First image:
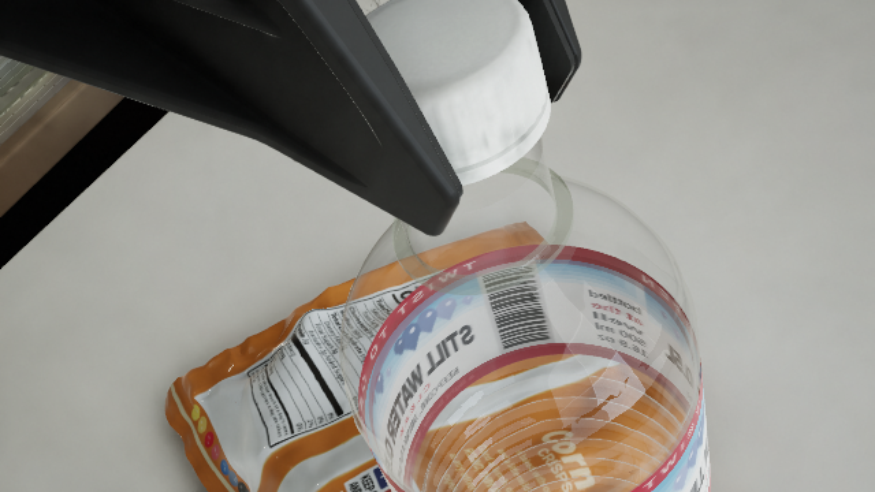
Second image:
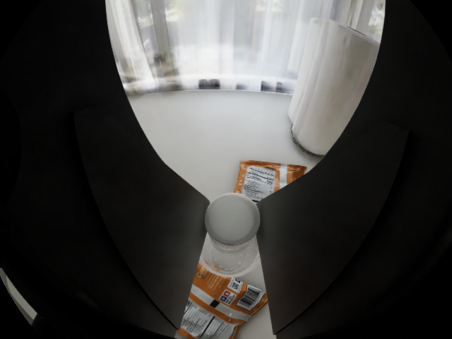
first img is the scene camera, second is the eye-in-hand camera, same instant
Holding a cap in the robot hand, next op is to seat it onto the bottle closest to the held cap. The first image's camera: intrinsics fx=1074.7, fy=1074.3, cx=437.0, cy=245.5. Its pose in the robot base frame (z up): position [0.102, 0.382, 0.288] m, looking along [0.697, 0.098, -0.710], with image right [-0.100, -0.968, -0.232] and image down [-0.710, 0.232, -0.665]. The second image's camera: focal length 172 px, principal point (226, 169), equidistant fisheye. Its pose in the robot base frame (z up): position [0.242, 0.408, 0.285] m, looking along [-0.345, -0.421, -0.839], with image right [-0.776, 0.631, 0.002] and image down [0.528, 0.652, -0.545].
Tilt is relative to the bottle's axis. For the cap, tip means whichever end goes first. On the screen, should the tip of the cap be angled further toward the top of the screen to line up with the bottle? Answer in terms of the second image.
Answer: No

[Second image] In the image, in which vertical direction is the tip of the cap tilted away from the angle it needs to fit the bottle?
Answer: Up

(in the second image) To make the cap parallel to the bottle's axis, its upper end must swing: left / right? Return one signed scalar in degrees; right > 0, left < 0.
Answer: +1
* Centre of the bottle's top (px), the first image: (480, 217)
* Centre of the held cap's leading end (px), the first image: (454, 120)
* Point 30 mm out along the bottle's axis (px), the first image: (437, 70)
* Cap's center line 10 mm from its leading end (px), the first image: (437, 66)
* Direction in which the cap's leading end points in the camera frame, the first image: [0.25, 0.68, 0.69]
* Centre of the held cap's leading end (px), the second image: (232, 224)
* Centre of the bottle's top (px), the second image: (230, 232)
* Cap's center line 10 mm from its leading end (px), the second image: (232, 220)
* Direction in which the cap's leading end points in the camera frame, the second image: [0.01, 0.52, 0.85]
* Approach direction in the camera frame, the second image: [0.00, 0.54, 0.84]
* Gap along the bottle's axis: 20.9 mm
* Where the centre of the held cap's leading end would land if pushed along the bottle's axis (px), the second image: (230, 232)
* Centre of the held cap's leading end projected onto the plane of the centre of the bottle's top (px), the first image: (483, 218)

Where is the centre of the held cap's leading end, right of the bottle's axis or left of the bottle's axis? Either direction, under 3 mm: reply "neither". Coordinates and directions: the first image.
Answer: neither
